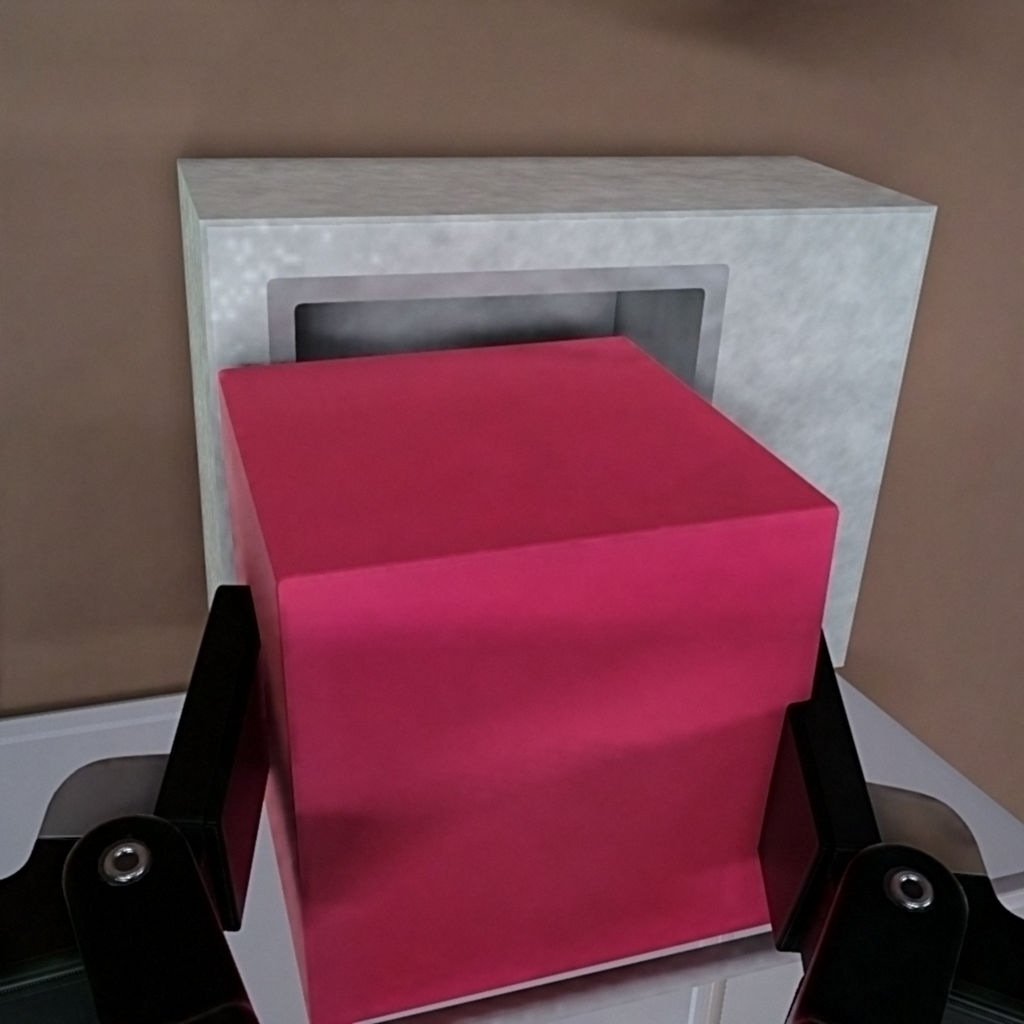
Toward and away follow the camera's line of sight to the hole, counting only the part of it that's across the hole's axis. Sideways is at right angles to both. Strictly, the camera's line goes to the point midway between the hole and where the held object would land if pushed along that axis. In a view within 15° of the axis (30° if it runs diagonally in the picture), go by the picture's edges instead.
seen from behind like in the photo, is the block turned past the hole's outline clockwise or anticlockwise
anticlockwise

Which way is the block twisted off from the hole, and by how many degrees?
Counterclockwise, 1.7°

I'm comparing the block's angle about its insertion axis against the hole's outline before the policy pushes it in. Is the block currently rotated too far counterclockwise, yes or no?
Yes.

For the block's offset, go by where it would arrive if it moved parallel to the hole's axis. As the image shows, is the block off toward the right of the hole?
No

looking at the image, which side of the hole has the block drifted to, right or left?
left

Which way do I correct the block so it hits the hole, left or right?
right
